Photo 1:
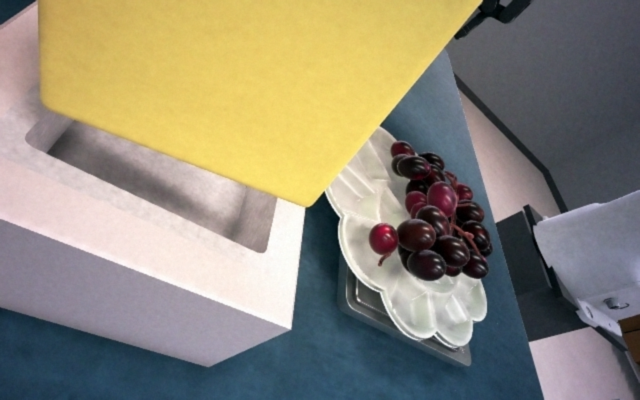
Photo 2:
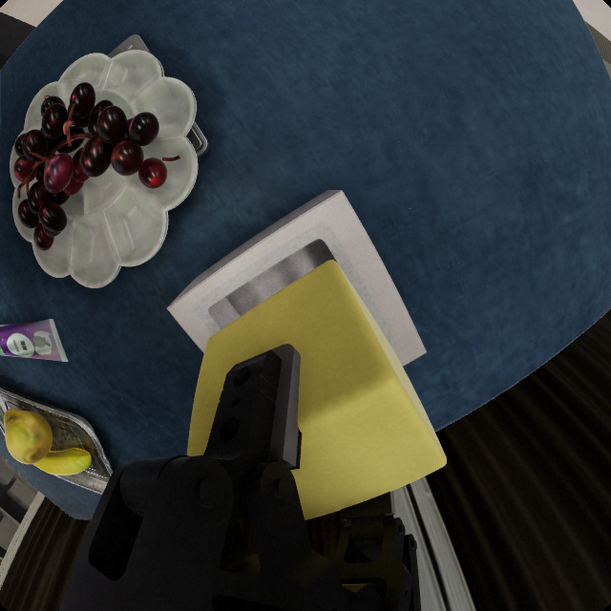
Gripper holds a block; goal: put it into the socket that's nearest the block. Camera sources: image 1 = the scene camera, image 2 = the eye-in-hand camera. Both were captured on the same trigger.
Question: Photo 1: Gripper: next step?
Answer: Tilt the block's tail end 10 deg right, pivoting on its leading end. Roll it 2 deg clockwise, as seen from its tail end. Move the block 1.5 mm right and 3.4 mm away from the camera. Then guide it straight in.

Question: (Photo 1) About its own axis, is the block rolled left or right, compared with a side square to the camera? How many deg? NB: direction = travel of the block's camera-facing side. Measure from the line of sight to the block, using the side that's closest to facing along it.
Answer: Right, 2 deg

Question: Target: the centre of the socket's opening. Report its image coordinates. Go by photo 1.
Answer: (197, 130)

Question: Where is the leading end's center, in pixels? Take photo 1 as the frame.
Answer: (218, 93)

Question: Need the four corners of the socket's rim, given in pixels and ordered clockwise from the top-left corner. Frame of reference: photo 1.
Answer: (135, 17), (291, 124), (266, 257), (19, 141)

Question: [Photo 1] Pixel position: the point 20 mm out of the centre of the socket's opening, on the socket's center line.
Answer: (223, 95)

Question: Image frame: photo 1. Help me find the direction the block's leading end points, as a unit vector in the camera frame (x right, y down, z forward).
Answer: [-0.50, 0.57, 0.65]

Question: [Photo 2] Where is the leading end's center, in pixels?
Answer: (307, 348)

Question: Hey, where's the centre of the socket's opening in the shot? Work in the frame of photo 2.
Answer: (298, 328)

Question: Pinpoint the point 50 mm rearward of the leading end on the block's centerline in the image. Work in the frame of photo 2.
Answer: (323, 433)

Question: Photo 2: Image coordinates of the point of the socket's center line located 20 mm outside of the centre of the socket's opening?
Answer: (299, 346)

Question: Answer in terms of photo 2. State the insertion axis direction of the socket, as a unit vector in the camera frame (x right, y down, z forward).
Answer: [-0.04, -0.38, 0.92]

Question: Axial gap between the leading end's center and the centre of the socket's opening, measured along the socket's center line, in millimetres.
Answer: 21.7 mm

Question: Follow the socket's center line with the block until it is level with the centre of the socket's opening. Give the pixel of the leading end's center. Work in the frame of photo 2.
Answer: (305, 328)

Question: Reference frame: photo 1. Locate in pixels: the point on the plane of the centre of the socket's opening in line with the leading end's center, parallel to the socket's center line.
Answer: (189, 133)

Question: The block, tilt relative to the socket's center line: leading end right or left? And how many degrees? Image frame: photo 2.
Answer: Left, 3 deg

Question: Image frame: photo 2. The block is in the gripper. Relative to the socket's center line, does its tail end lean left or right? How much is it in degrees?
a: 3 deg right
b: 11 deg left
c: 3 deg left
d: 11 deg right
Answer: a
